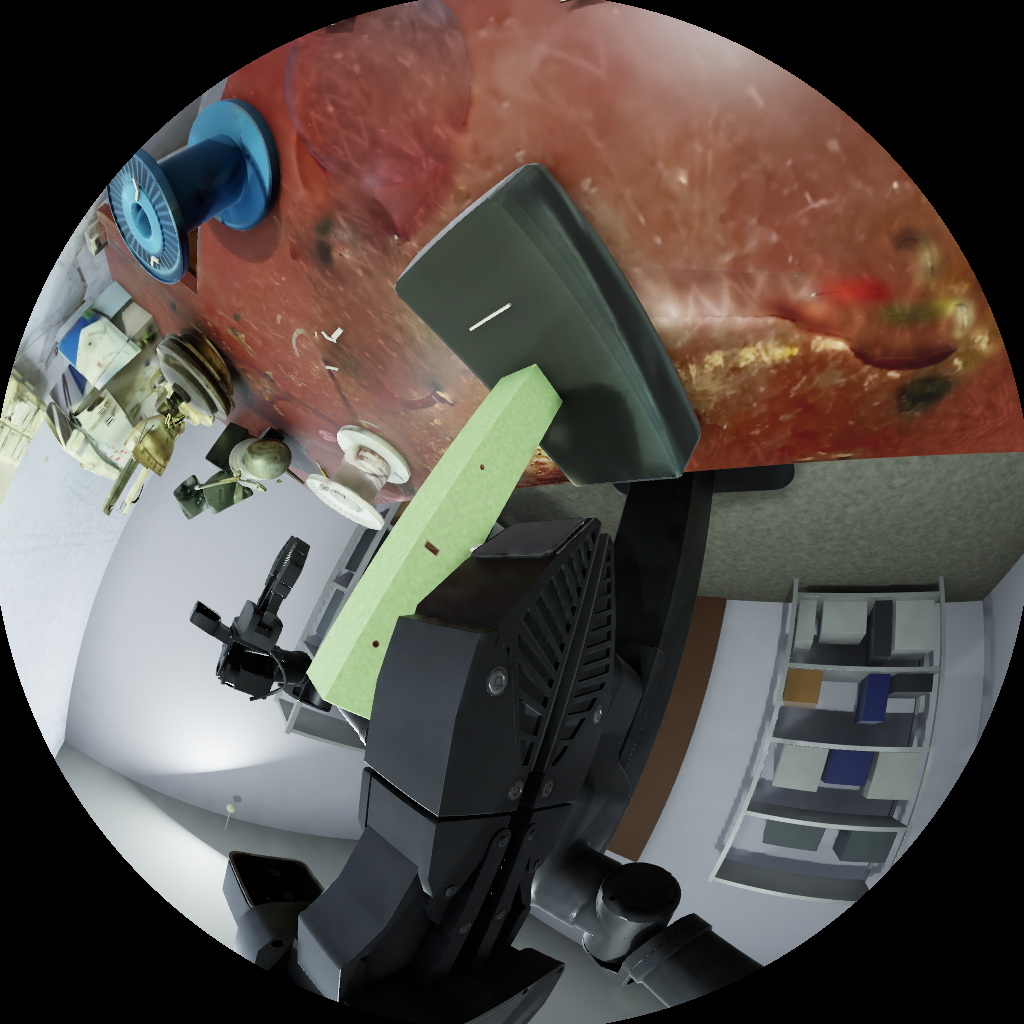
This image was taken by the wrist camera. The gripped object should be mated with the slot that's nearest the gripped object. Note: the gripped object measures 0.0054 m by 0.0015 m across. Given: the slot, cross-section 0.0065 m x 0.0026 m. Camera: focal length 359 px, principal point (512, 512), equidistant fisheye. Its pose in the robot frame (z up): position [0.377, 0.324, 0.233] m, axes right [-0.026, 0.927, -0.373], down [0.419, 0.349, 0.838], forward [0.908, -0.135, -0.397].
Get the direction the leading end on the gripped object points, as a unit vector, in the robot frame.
[0.60, -0.75, 0.28]

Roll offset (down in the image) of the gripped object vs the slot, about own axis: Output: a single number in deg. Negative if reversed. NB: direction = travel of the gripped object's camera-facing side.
-7

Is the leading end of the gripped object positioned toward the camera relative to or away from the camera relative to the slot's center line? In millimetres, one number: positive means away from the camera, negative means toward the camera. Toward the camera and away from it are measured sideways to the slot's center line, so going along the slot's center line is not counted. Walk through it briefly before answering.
Leading end at (474, 552), slot at (431, 548)
Gap along the axis ≈ 27.4 mm
Pushed straight in, it lands at (432, 549)
Its miss has a component of 1.2 px away from the camera
Scale that way ≈ 2.12 px/mm
Offset = 1.2 / 2.12 = 0.6 mm
So: +0.6

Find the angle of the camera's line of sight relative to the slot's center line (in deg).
31°

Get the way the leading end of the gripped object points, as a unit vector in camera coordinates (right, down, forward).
[-0.82, 0.22, 0.53]

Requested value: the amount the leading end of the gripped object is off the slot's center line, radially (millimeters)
0.6 mm
